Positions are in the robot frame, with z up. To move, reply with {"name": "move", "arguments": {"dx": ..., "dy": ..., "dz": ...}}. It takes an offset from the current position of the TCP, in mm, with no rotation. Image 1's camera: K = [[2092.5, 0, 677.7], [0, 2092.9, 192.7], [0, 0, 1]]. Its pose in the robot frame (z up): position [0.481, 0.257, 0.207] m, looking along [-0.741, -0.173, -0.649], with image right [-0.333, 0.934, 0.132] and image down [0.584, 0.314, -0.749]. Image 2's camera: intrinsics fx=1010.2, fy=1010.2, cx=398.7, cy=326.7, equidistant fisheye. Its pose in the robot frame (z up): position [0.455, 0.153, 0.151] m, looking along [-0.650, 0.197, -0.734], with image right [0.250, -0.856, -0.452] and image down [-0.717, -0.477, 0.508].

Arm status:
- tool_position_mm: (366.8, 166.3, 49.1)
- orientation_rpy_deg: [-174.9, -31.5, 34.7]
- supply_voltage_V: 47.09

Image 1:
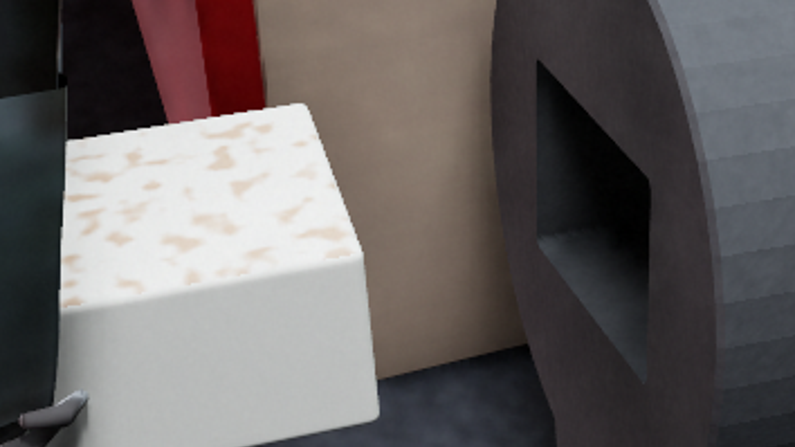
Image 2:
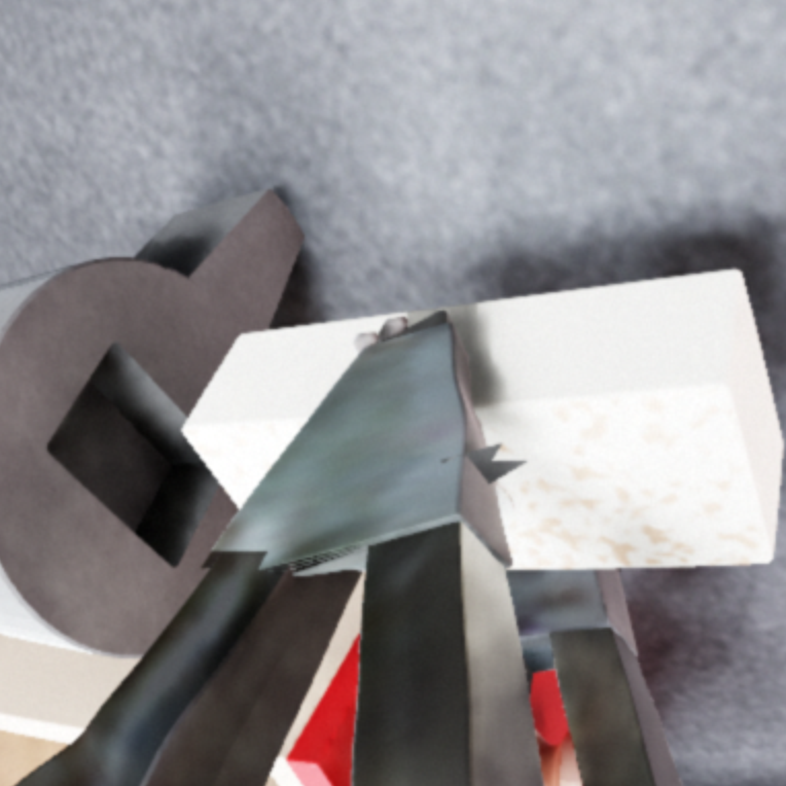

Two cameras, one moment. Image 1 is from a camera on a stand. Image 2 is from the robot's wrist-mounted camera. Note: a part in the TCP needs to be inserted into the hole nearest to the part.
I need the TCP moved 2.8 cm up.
{"name": "move", "arguments": {"dx": 0.0, "dy": 0.0, "dz": 28.0}}
